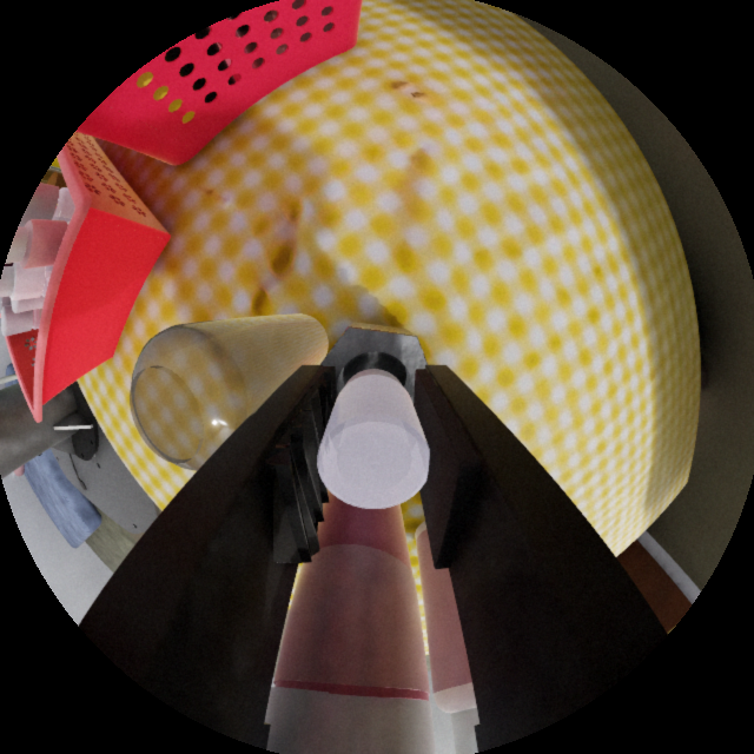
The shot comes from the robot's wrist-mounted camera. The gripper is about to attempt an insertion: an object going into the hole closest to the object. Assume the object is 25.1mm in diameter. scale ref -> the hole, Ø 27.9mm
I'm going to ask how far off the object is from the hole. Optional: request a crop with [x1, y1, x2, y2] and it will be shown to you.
[280, 340, 470, 530]
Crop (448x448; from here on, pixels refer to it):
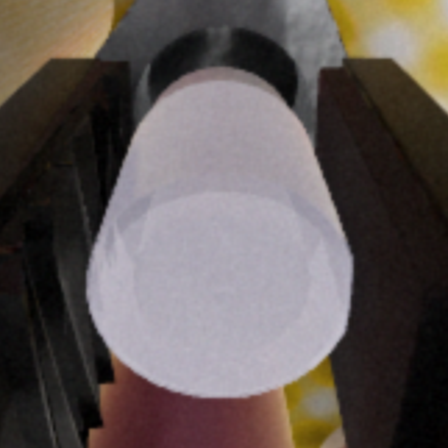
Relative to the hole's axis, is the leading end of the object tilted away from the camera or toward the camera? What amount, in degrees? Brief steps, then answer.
If it were straight, the object would be seen about 19° from end-on
It's seen about 19° from end-on
Its rear end leans 19 - 19 = 0°
So: 0°
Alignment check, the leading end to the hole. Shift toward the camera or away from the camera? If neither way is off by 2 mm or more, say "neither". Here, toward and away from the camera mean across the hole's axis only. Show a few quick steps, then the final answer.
Leading end at x=220, y=140, hole at x=222, y=114
Gap along the axis ≈ 3.0 mm
Pushed straight in, it lands at x=220, y=134
Its miss has a component of 19.8 px away from the camera
Scale that way ≈ 6.06 px/mm
Offset = 19.8 / 6.06 = 3.3 mm
So: toward
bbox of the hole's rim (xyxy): [133, 26, 311, 196]
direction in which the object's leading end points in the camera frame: [-0.01, -0.24, 0.97]
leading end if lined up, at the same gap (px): x=222, y=120
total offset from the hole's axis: 3.3 mm
